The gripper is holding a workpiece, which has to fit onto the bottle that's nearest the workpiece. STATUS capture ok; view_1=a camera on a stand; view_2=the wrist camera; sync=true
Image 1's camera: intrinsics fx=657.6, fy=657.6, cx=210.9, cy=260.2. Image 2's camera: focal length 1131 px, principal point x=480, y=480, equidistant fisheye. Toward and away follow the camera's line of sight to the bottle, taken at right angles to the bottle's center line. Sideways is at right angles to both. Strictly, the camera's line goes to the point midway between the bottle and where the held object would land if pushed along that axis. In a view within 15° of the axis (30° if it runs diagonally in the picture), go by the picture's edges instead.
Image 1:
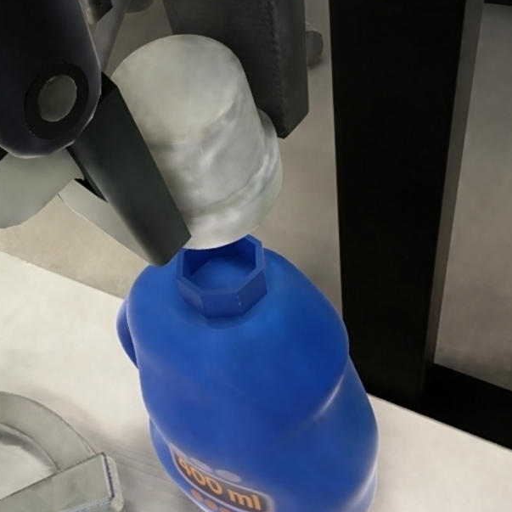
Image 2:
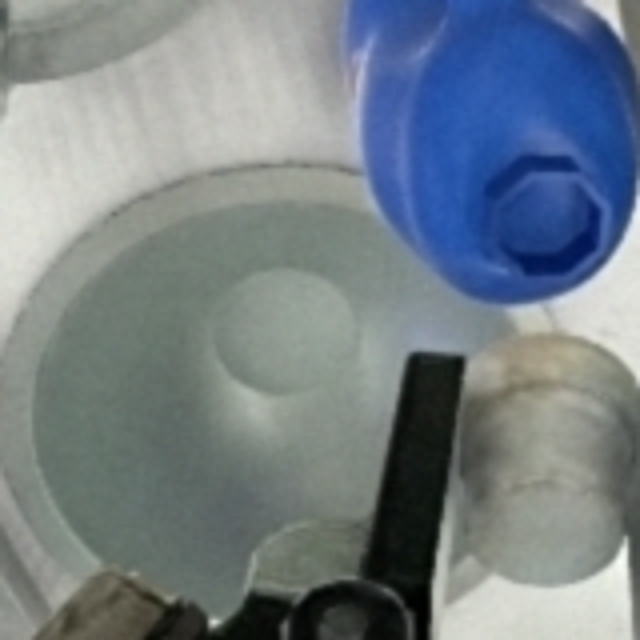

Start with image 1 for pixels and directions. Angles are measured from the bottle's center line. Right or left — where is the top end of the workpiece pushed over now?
It is pushed over to the left.
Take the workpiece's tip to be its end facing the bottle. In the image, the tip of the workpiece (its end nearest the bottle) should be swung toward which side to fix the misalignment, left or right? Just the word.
left
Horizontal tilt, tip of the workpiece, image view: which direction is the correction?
Left
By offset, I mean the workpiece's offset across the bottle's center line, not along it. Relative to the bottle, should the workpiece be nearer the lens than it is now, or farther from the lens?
Farther
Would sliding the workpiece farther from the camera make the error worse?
No
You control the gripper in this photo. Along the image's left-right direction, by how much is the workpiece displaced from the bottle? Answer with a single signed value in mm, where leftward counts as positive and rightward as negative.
-1.2 mm
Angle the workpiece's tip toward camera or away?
toward
